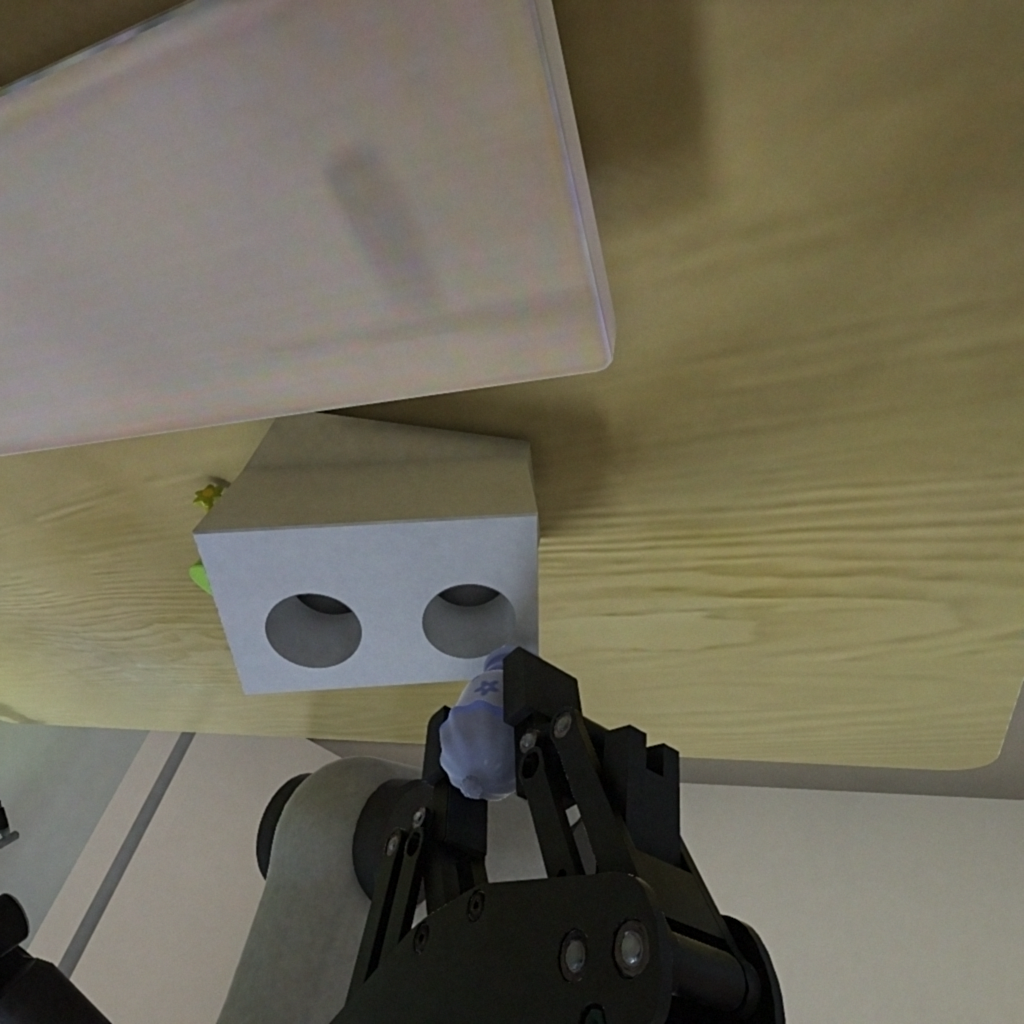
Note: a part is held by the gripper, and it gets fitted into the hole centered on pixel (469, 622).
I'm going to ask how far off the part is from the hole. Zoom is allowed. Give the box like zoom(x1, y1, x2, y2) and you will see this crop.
zoom(310, 520, 690, 900)
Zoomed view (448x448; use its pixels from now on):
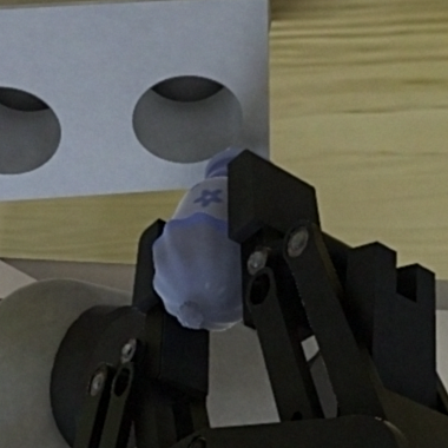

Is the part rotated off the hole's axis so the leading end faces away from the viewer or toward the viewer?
away

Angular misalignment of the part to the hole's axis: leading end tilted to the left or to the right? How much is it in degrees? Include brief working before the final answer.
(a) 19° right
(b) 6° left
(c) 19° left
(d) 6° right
Leading end at (245, 184)
30 mm back along its center line: (206, 275)
If it were straight, that would be at (256, 292)
The difference has a component of 49.0 px to the left
At about 5.12 px/mm, that's 49.0 / 5.12 = 9.6 mm
Its back end leans asin(9.6 / 30) = 19° that way, so its leading end points to the right
Answer: a

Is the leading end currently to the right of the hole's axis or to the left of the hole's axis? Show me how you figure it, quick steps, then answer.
Leading end at (245, 184), hole at (187, 120)
Gap along the axis ≈ 11.7 mm
Pushed straight in, it lands at (241, 150)
Its miss has a component of 52.3 px to the right
Scale that way ≈ 4.1 px/mm
Offset = 52.3 / 4.1 = 12.8 mm
Answer: right

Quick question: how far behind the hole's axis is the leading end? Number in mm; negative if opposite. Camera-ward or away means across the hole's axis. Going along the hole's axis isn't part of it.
10.2

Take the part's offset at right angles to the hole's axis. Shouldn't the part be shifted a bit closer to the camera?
Yes
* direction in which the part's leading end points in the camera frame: [0.26, -0.35, 0.90]
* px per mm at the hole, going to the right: 4.2
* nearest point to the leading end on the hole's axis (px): (187, 153)
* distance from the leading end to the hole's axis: 16.4 mm
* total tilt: 20°
